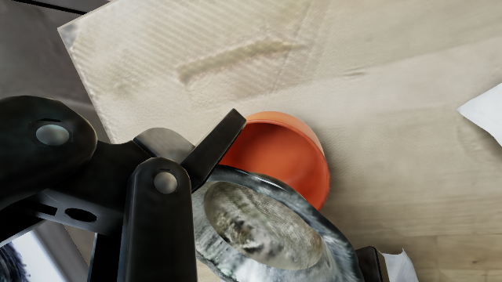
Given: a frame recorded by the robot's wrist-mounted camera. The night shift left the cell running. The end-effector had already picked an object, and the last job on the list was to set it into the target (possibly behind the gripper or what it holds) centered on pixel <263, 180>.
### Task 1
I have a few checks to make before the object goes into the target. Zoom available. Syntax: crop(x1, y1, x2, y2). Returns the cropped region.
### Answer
crop(160, 62, 380, 282)
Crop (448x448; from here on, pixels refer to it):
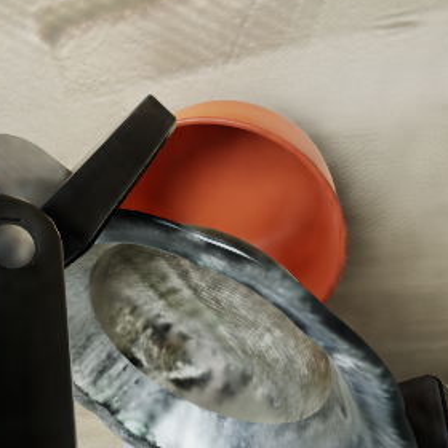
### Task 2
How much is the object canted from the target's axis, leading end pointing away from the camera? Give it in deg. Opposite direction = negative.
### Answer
-15
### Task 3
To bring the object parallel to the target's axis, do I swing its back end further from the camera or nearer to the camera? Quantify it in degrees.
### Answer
15° nearer
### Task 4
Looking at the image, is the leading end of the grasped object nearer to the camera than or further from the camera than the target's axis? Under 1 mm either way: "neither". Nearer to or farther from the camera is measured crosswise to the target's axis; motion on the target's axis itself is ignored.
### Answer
Further
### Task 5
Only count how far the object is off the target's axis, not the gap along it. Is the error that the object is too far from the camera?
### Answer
Yes
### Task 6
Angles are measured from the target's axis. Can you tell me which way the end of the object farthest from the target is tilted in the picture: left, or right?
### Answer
Left
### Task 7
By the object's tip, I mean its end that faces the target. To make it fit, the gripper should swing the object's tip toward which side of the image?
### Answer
Left
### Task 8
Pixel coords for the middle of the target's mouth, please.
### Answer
(211, 242)
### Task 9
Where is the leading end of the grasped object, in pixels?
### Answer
(221, 287)
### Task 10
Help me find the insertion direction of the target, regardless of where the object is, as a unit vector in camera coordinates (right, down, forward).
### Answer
[0.24, -0.34, 0.91]
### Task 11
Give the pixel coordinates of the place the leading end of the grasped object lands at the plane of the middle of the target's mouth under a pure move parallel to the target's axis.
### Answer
(228, 260)
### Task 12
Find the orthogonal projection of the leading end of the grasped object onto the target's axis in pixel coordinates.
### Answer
(201, 268)
